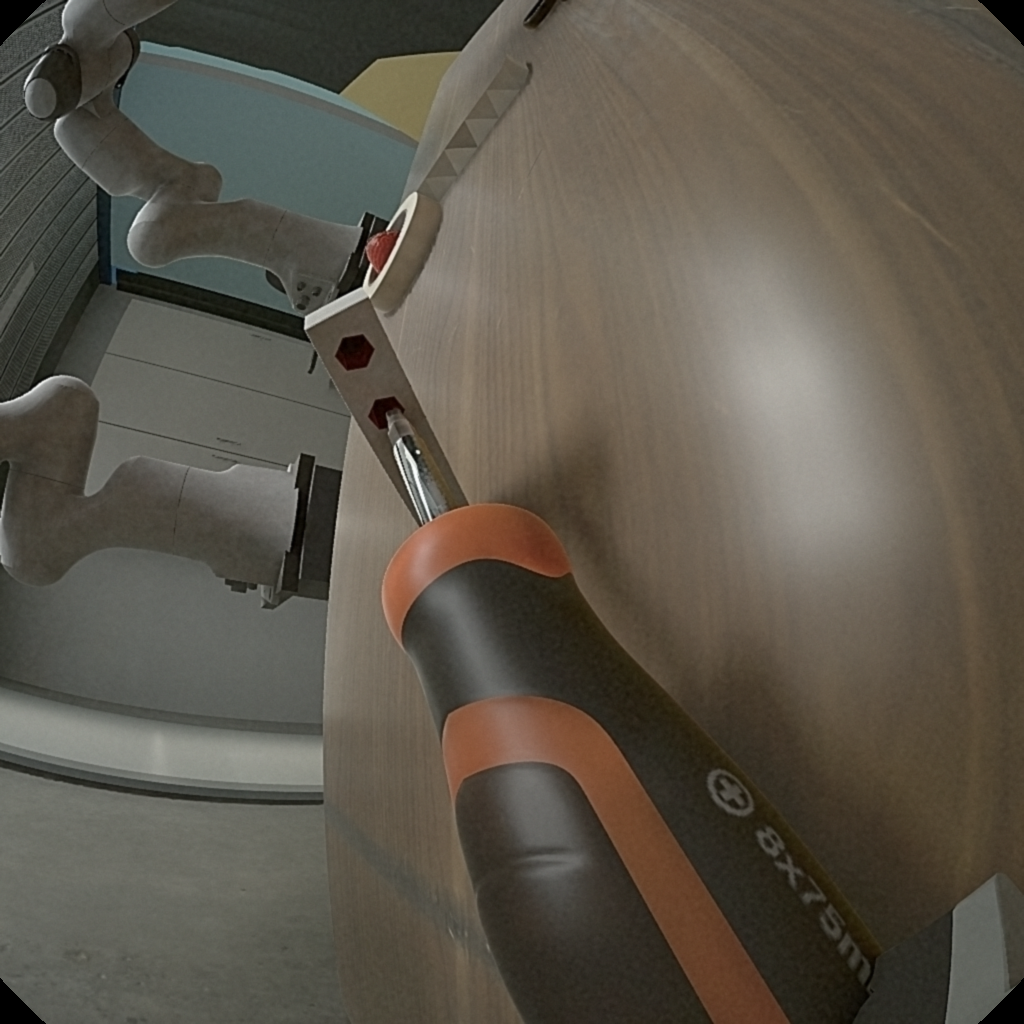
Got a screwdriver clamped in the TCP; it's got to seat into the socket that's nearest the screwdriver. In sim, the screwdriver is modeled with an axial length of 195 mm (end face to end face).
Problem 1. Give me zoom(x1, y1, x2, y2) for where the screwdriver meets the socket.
zoom(340, 380, 440, 480)
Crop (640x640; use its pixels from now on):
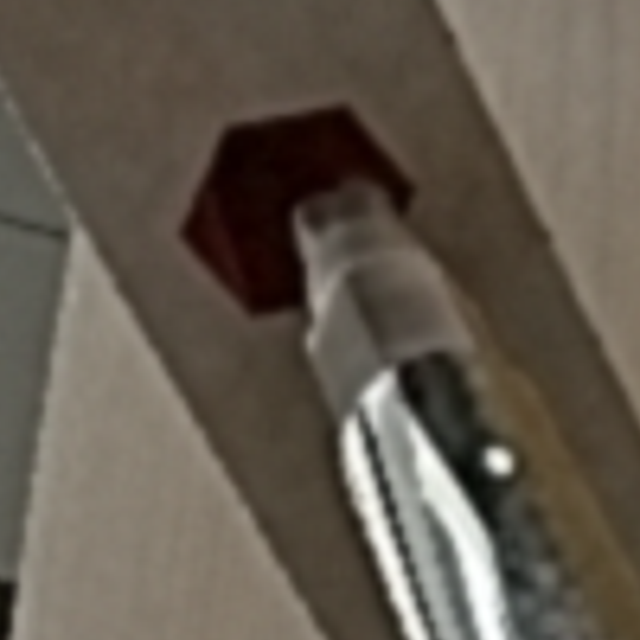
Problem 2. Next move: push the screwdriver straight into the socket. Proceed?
Not yet. Shift the screwdriver 2 mm to the left. Then slide it straight in.
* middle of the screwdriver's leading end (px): (334, 205)
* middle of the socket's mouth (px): (298, 212)
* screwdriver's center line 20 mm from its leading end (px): (420, 391)
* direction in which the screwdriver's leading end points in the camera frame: [-0.39, -0.56, 0.74]
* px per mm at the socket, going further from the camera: 19.1
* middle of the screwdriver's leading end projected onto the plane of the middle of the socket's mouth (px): (328, 192)
